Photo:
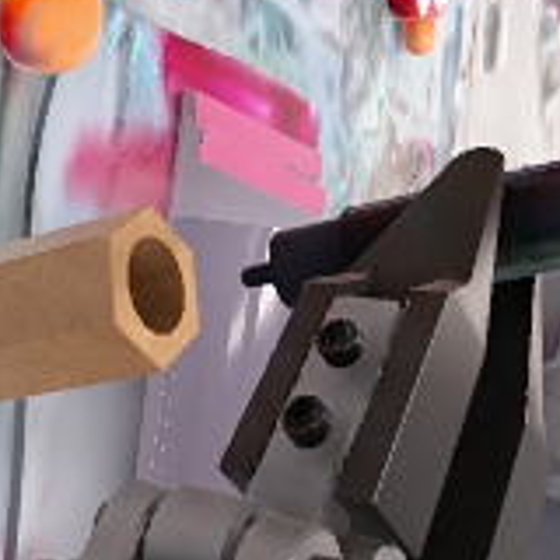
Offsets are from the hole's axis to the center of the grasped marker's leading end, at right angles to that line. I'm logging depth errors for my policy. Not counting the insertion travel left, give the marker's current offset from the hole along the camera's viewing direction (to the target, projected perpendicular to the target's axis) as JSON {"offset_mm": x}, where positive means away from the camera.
{"offset_mm": -10.7}
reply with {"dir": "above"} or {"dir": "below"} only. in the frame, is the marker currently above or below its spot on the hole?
{"dir": "below"}
